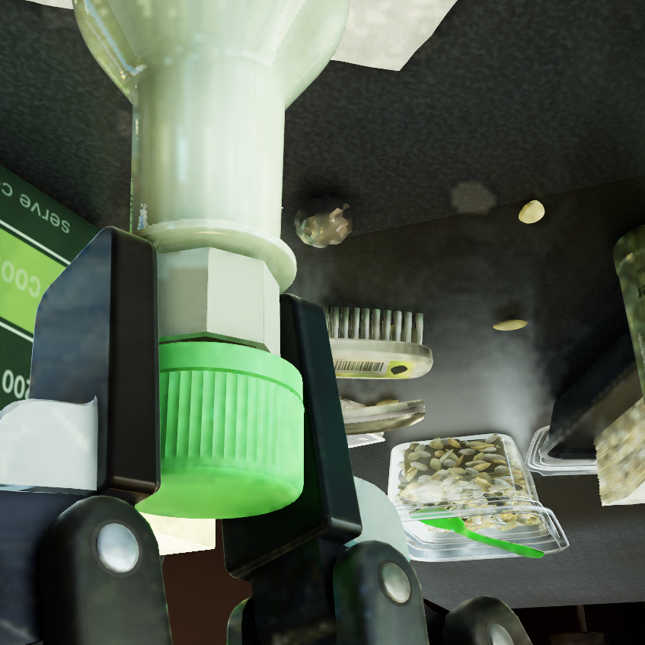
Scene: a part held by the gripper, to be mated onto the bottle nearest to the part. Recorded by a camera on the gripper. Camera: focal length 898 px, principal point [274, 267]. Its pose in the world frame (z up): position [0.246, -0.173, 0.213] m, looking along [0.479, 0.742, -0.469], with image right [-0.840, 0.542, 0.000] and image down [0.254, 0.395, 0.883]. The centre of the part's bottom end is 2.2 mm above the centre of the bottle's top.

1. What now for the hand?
It's lined up and straight, so guide it straight on.

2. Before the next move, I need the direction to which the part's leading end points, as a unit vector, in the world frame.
[0.00, 0.01, -1.00]

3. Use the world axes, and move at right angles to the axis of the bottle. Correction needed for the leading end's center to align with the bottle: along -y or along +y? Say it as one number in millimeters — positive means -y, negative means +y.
0.6

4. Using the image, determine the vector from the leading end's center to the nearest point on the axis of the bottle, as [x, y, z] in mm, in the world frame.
[0.0, -0.6, 0.0]

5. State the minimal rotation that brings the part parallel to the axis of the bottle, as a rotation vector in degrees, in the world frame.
[-1, 0, 0]
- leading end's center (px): [205, 380]
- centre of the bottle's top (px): [202, 363]
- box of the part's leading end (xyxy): [106, 340, 302, 412]
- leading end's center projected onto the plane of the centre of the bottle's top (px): [205, 365]
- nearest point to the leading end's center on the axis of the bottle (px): [202, 378]
